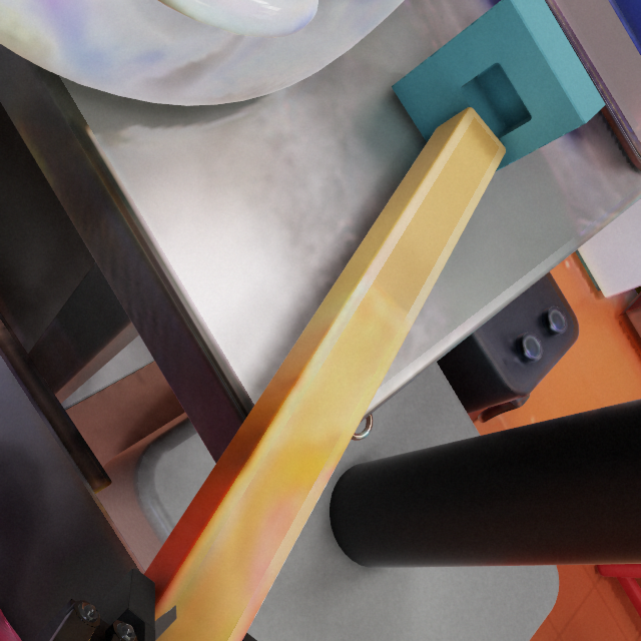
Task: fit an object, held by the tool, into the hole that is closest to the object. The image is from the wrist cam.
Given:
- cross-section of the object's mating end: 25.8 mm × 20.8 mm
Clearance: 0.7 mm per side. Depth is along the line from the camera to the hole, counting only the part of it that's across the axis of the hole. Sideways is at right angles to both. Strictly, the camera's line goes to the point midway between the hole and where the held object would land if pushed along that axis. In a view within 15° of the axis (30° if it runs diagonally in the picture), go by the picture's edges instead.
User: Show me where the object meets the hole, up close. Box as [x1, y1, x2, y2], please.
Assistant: [320, 0, 590, 270]
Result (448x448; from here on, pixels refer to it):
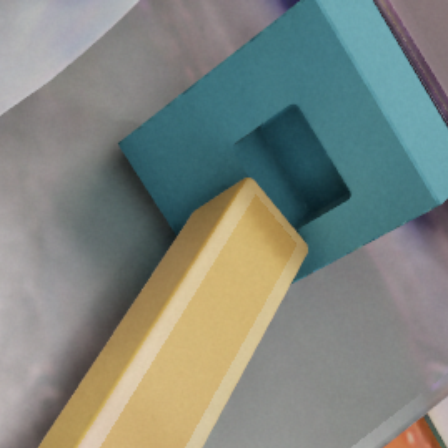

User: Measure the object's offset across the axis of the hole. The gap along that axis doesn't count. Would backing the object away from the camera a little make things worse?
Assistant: Yes

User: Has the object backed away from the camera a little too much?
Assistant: Yes

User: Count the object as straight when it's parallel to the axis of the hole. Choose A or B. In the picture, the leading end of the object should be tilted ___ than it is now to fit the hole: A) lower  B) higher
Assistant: A

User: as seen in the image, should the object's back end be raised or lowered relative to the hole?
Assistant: it should be raised.

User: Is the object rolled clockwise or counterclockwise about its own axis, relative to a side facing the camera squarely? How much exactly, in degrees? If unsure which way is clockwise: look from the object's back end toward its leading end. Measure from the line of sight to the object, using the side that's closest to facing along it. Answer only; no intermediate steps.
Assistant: Clockwise, 24°
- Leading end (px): (252, 227)
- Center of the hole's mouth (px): (290, 171)
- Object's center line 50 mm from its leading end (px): (181, 346)
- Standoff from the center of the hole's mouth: 3.2 mm
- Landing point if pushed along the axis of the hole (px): (258, 223)
